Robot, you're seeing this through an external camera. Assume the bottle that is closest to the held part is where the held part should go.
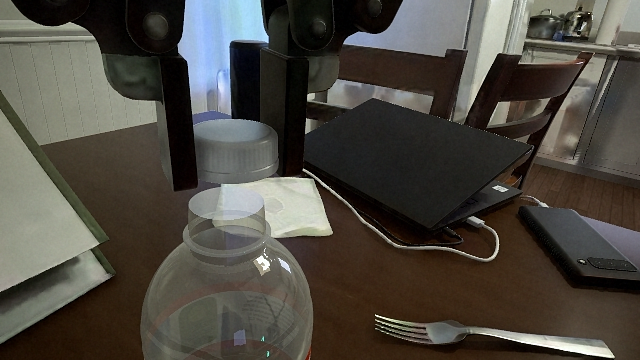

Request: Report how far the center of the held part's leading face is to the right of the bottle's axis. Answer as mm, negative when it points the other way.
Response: 2.1
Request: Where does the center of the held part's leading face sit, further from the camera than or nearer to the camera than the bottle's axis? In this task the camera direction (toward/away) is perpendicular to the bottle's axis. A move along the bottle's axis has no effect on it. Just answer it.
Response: Nearer
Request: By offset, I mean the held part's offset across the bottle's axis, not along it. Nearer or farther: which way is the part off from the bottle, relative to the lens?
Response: Nearer
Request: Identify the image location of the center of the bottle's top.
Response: (227,201)
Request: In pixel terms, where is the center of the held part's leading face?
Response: (232,165)
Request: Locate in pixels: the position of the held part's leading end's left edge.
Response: (185,166)
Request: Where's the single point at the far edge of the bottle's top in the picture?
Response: (226,186)
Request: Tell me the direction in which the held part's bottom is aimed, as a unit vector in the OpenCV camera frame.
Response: [-0.07, 0.91, 0.40]
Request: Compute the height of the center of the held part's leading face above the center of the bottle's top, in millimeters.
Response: 13.6
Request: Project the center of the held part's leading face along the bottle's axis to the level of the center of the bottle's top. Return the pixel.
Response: (233,204)
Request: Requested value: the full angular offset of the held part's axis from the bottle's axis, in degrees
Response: 0.2
